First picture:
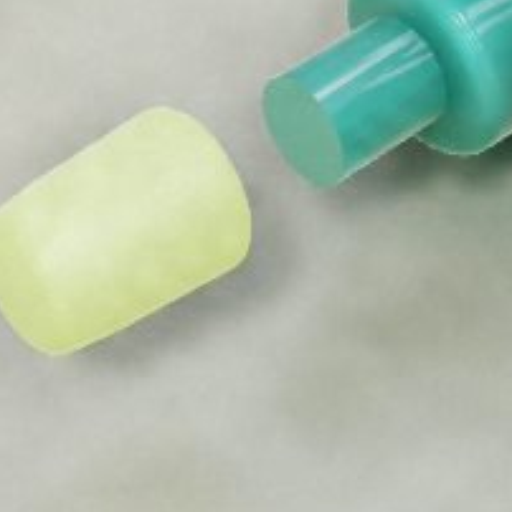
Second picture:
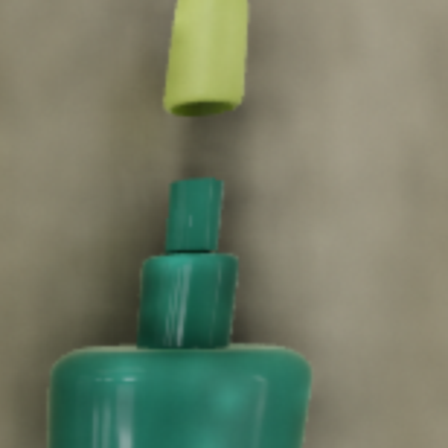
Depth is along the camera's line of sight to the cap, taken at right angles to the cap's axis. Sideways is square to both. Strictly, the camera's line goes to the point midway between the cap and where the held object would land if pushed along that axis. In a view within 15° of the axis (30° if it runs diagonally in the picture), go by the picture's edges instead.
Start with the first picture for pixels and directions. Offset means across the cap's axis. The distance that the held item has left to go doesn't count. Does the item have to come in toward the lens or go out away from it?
in
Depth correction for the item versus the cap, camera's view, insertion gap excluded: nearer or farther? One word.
nearer
